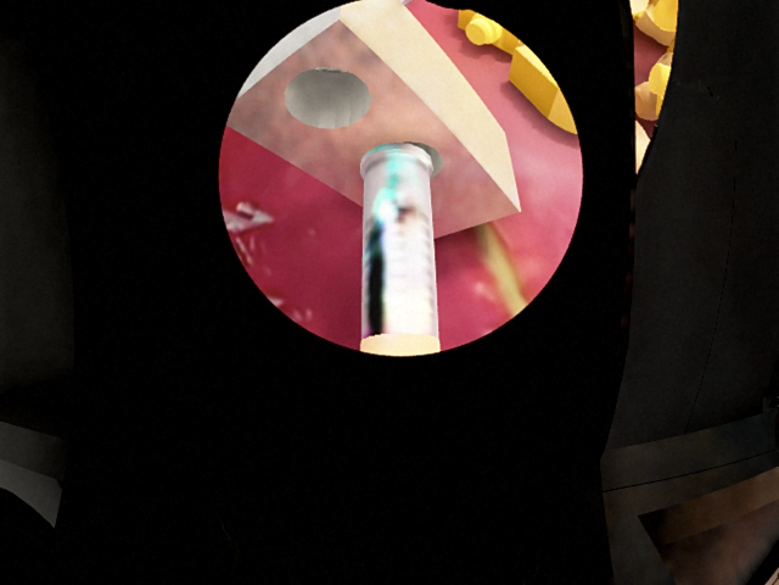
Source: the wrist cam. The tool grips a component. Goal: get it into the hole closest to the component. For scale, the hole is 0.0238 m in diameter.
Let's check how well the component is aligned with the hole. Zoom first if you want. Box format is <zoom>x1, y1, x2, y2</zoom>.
<zoom>240, 80, 580, 420</zoom>
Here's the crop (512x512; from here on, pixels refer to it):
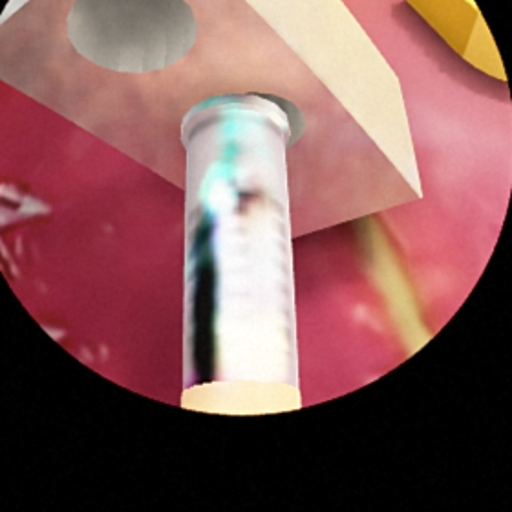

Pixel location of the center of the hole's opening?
(251, 126)

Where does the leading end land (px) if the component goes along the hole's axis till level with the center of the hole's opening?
(234, 116)

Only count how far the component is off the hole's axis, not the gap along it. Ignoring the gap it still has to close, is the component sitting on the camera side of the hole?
Yes

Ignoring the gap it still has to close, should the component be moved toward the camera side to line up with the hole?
No

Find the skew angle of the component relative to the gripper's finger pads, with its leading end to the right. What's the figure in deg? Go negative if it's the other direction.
+0.5

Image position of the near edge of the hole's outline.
(251, 91)

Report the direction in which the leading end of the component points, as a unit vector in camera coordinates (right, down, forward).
[-0.01, -0.94, 0.33]

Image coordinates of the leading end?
(234, 124)

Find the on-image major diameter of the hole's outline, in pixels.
109 px

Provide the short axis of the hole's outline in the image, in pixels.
65 px

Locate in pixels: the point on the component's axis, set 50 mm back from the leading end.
(240, 349)

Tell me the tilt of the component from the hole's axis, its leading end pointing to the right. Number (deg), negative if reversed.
+0.2

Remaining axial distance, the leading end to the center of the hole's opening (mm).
2 mm

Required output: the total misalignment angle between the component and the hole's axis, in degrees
0.2 degrees
